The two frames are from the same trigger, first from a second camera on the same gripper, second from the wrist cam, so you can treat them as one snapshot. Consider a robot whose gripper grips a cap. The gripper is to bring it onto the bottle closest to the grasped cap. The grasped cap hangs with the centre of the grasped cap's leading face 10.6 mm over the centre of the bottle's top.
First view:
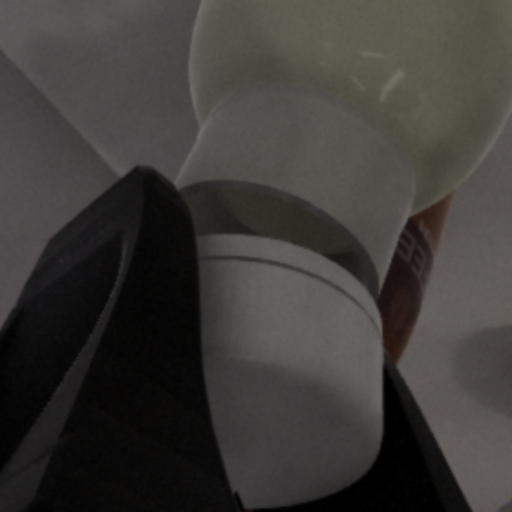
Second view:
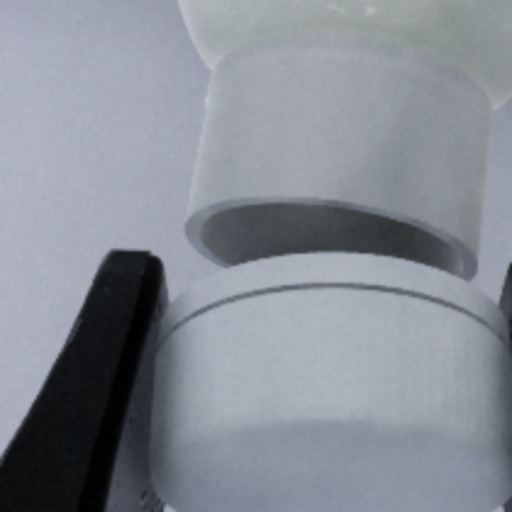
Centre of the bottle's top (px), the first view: [264, 263]
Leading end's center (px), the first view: [239, 331]
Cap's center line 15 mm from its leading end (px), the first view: [229, 425]
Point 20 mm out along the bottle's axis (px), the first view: [214, 379]
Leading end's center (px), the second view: [333, 349]
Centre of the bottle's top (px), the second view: [330, 254]
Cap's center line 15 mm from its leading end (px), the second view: [334, 473]
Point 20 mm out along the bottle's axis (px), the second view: [307, 427]
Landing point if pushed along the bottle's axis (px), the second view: [344, 261]
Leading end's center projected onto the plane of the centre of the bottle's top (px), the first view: [264, 273]
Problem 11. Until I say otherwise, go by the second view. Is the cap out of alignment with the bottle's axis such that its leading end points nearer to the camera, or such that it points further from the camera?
Further
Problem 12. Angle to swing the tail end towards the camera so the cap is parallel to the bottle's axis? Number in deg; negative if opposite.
-15.1
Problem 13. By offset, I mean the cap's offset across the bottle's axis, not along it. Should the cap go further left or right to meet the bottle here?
left
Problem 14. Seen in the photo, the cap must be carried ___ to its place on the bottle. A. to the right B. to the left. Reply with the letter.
B
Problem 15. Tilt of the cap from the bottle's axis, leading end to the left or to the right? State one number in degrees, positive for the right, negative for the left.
-6.5
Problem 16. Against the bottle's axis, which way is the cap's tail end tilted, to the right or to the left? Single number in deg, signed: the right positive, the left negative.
6.5
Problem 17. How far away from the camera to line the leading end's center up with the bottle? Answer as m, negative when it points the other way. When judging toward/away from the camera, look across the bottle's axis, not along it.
-0.0016
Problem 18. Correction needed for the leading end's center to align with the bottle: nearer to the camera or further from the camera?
Nearer
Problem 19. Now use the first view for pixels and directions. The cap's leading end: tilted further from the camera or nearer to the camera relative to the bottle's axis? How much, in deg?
Further, 8.6°
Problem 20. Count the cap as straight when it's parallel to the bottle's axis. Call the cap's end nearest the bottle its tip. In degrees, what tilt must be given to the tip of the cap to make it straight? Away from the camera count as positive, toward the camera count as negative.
-8.6°
